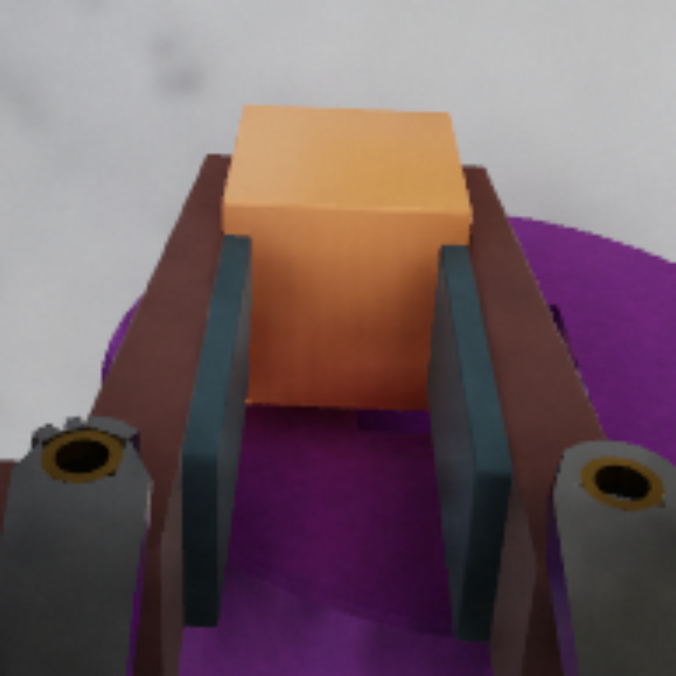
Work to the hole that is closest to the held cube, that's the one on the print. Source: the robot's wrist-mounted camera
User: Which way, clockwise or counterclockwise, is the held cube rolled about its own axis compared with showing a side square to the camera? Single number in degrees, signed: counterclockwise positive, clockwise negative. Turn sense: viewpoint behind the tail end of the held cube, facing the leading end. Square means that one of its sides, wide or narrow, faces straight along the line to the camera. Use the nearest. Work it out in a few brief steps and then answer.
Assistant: Across its leading end, its midline runs from (232, 337) to (442, 346)
Square to the camera, that would run from (232, 336) to (442, 347)
So it's rolled about 1° counterclockwise
Answer: 1
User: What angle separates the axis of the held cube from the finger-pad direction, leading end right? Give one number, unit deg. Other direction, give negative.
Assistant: 0
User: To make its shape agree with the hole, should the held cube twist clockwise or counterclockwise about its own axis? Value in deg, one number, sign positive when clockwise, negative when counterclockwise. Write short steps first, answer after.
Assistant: Across its leading end, its midline runs from (232, 337) to (442, 346)
Matched to the hole, that would run from (232, 338) to (442, 345)
So it's rolled about 1° clockwise
Answer: -1
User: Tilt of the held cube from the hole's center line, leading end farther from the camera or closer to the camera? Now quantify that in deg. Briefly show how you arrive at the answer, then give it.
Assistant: Leading end at (337, 341)
20 mm back along its center line: (344, 205)
If it were straight, that would be at (344, 204)
The difference has a component of 0.8 px closer to the camera
At about 3.5 px/mm, that's 0.8 / 3.5 = 0.2 mm
Its tail end leans asin(0.2 / 20) = 1° that way, so its leading end points farther from the camera
Answer: farther, 1°
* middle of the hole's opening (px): (466, 362)
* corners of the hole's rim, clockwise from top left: (352, 297), (557, 305), (605, 440), (357, 431)
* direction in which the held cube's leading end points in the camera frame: [-0.03, 0.90, 0.44]
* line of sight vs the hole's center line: 57°
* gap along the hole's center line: 2.1 mm
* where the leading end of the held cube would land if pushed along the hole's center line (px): (336, 355)
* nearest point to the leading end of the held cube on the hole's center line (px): (468, 348)
